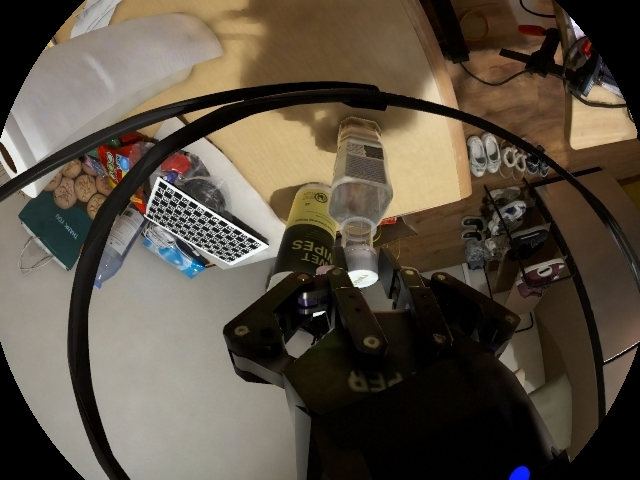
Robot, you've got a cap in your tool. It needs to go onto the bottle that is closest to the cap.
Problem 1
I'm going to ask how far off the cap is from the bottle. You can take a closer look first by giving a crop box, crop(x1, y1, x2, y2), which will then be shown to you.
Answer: crop(300, 210, 400, 310)
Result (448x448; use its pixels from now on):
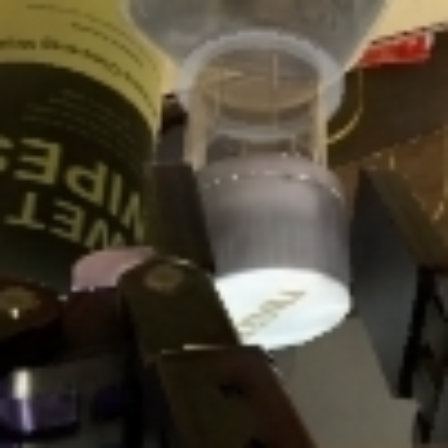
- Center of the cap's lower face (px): [254, 205]
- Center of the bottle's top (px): [256, 172]
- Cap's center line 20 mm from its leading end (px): [265, 304]
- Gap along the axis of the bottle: 8 mm
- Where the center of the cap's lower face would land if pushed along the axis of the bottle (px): [256, 171]
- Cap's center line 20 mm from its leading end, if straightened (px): [248, 302]
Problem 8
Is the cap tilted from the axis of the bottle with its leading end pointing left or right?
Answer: Left
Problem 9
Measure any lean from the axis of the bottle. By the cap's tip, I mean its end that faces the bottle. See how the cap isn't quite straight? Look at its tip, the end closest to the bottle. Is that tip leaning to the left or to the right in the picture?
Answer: Left
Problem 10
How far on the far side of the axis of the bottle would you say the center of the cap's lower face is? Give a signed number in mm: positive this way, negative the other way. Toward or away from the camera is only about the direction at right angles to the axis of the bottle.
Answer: 0
